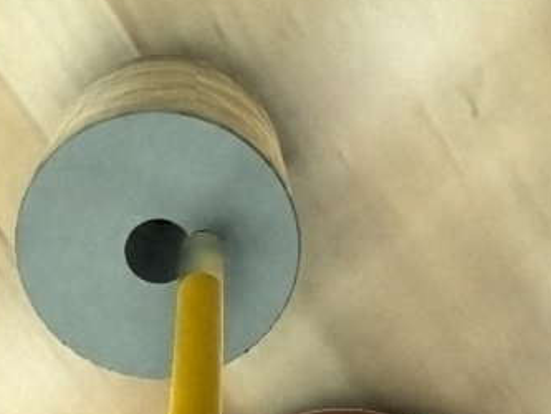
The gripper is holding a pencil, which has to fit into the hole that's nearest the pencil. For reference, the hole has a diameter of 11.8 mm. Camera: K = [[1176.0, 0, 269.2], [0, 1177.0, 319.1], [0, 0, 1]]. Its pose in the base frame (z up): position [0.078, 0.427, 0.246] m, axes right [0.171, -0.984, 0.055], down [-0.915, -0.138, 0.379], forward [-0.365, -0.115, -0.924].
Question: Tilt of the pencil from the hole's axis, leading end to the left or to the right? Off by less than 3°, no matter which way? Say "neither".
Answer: neither
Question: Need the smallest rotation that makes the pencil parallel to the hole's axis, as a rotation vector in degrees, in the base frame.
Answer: [0, 12, 0]
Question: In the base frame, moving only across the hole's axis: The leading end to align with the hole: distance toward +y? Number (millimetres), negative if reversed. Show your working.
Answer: Move to the right ≈ -7.4 mm, along [0.10, -0.99, 0.00]
Move away from the viewer ≈ 2.9 mm, along [-0.99, -0.10, 0.00]
y: -7.4 × -0.99 + 2.9 × -0.1 = 7.0 mm
Final answer: +7.0
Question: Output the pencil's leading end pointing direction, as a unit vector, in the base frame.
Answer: [0.20, 0.01, -0.98]
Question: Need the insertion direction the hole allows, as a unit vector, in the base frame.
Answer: [0.00, 0.00, -1.00]
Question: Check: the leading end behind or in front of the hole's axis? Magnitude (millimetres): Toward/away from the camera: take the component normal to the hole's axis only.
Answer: In front, 2.9 mm
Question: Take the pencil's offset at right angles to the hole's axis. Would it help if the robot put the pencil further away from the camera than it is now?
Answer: Yes
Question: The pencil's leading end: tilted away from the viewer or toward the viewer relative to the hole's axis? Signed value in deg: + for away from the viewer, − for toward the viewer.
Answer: -12
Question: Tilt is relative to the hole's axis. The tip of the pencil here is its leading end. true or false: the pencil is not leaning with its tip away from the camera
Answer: true
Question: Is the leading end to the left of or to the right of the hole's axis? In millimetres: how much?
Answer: Right, 7.4 mm
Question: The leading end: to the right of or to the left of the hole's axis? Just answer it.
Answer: Right
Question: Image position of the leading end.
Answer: (202, 243)
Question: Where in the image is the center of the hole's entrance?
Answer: (158, 251)
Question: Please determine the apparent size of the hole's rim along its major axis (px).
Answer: 69 px
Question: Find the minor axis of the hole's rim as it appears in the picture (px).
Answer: 64 px
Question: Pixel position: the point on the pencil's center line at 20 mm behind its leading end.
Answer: (200, 309)
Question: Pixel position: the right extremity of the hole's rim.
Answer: (193, 253)
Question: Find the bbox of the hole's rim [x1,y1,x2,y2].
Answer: [124, 218, 193, 283]
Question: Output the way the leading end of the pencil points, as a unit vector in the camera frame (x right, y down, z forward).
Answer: [-0.03, -0.56, 0.83]
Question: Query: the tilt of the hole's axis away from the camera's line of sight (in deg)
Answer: 19°
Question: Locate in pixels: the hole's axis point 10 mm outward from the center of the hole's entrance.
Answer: (157, 271)
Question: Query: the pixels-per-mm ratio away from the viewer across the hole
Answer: 5.5
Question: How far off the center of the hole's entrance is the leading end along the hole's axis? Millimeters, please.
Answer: 3.3 mm
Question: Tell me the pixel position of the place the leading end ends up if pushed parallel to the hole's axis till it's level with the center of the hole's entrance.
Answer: (202, 237)
